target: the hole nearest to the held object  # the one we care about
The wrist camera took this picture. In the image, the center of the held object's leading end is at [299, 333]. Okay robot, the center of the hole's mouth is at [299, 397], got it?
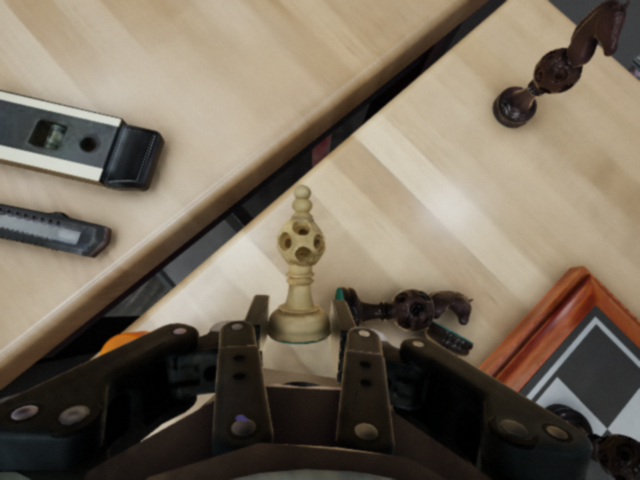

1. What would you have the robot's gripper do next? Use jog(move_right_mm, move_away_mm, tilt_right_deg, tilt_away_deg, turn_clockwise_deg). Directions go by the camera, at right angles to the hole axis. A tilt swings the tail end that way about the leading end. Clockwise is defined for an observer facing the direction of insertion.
jog(0.5, -3.9, 0, 0, 0)
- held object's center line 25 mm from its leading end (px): [299, 279]
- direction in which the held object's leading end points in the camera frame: [-0.02, 1.00, 0.09]
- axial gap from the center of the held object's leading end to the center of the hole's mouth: 28.5 mm
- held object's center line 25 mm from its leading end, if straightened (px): [299, 279]
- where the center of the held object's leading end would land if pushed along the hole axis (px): [297, 393]
